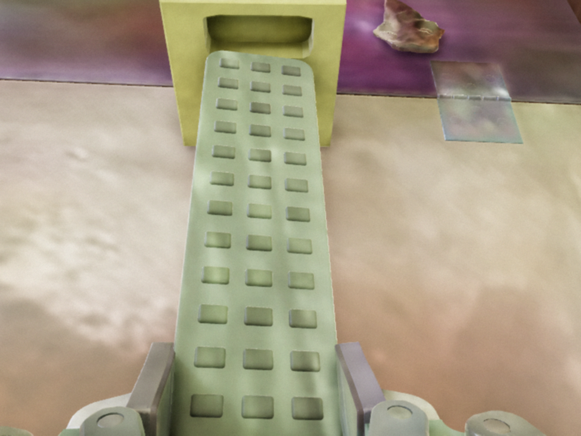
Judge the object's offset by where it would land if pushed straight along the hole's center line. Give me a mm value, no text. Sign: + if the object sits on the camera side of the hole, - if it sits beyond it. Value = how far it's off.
-14.6
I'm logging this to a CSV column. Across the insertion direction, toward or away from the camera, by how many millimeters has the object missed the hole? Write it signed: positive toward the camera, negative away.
-14.6
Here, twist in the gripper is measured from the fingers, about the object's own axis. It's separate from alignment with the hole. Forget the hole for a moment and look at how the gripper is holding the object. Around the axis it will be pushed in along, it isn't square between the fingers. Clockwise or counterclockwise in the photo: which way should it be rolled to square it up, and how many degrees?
counterclockwise, 6 degrees
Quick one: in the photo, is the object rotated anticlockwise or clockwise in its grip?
It's rotated clockwise in its grip.
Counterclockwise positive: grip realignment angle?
+6°
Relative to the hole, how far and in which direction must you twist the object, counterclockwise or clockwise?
Twist it 8° counterclockwise.
